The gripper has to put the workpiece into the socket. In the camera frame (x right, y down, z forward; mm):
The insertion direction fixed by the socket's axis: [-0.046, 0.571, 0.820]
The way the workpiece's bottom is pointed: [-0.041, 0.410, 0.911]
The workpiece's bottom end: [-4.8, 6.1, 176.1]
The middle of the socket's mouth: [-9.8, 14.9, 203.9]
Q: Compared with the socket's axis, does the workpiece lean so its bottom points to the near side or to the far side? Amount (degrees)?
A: 10.6° to the far side

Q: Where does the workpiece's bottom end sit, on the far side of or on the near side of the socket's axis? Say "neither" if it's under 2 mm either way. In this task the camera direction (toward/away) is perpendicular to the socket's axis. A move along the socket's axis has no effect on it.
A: Near side

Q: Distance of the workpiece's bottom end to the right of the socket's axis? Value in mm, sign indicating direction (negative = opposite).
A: 3.8
